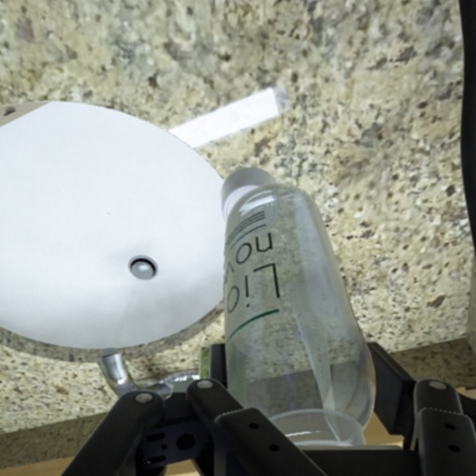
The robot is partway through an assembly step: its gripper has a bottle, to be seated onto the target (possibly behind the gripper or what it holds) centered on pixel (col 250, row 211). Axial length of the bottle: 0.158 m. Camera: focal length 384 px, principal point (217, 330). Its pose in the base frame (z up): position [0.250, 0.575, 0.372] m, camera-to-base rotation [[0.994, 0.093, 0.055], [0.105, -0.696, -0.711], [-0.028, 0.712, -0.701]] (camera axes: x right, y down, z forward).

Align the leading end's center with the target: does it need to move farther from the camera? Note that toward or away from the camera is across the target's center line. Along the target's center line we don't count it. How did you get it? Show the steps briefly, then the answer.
Leading end at (272, 225), target at (250, 211)
Gap along the axis ≈ 5.5 mm
Pushed straight on, it lands at (271, 220)
Its miss has a component of 11.7 px farther from the camera
Scale that way ≈ 1.52 px/mm
Offset = 11.7 / 1.52 = 7.7 mm
So: No
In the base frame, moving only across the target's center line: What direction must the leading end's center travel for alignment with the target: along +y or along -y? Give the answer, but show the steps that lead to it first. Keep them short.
Move right ≈ -11.9 mm, along [0.96, 0.27, 0.00]
Move farther from the camera ≈ -7.7 mm, along [0.27, -0.96, 0.00]
y: -11.9 × 0.27 + -7.7 × -0.96 = 4.2 mm
So: +y
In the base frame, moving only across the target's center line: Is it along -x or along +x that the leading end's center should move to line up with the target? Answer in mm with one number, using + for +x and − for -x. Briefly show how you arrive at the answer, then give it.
Move right ≈ -11.9 mm, along [0.96, 0.27, 0.00]
Move farther from the camera ≈ -7.7 mm, along [0.27, -0.96, 0.00]
x: -11.9 × 0.96 + -7.7 × 0.27 = -13.5 mm
So: -13.5
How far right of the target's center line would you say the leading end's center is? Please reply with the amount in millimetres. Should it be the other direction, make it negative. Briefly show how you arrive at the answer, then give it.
Leading end at (272, 225), target at (250, 211)
Gap along the axis ≈ 5.5 mm
Pushed straight on, it lands at (271, 220)
Its miss has a component of 20.1 px right
Scale that way ≈ 1.7 px/mm
Offset = 20.1 / 1.7 = 11.8 mm
So: 11.8
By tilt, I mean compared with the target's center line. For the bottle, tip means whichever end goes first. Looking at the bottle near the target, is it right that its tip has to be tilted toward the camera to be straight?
No
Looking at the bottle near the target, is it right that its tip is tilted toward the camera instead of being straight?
Yes
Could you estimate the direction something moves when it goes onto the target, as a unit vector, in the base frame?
[0.00, 0.00, -1.00]
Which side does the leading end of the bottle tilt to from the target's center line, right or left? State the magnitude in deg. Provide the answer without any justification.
Left, 1°
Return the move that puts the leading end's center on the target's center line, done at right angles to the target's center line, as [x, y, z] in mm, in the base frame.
[-13.5, 4.2, 0.0]
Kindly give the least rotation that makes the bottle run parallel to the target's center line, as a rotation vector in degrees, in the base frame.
[-4, -2, 0]
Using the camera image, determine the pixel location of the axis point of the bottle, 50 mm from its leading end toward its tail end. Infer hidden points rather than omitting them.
(281, 282)
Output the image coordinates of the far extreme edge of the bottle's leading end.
(275, 260)
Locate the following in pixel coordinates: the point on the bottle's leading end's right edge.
(319, 218)
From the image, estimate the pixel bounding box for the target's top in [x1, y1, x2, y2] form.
[222, 184, 279, 236]
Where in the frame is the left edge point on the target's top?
(223, 215)
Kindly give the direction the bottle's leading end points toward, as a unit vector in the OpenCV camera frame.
[0.00, -0.76, 0.65]
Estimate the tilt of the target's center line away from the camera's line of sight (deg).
28°
